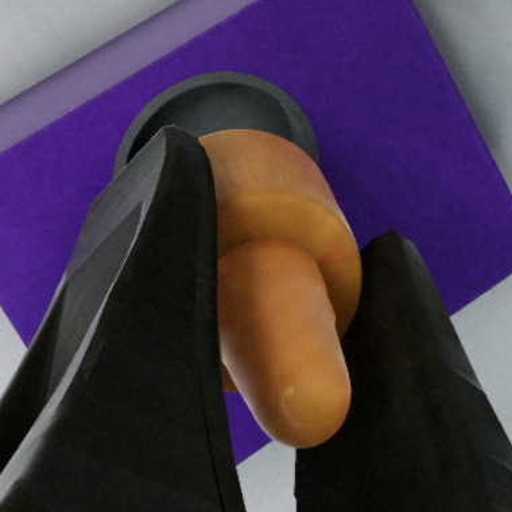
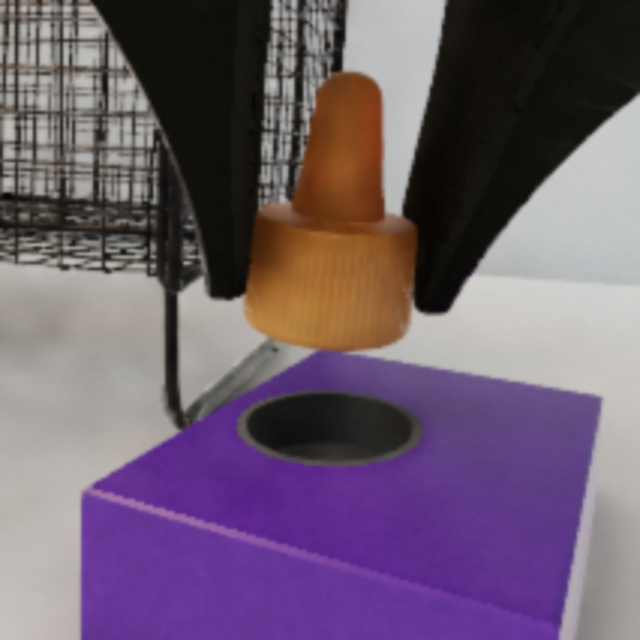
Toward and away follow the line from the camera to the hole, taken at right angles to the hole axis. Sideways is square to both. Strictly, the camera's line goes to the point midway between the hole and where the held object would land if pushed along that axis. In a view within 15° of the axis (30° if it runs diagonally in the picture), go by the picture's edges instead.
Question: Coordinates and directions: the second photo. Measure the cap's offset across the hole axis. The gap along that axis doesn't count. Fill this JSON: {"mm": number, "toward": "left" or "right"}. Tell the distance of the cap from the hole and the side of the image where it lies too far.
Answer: {"mm": 2, "toward": "left"}
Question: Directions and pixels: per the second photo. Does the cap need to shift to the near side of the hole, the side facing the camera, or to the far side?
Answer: far
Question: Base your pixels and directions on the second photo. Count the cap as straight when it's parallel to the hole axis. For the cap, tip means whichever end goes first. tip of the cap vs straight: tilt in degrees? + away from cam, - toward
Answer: +5°
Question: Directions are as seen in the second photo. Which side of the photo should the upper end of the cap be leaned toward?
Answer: The left.
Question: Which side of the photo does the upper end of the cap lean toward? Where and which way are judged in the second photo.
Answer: The right.
